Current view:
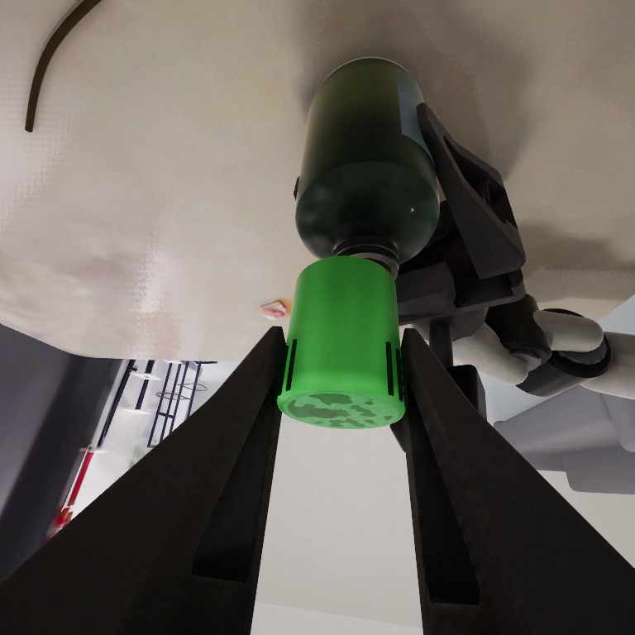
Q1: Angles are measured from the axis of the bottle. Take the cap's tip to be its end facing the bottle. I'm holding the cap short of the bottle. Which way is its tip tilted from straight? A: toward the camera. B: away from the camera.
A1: B
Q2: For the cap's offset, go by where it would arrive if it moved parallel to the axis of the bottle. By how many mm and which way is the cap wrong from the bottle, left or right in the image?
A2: 7.5 mm left
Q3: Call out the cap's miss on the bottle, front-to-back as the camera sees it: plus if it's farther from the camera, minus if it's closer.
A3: -3.3 mm
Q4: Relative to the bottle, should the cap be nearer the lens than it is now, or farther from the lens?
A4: Farther
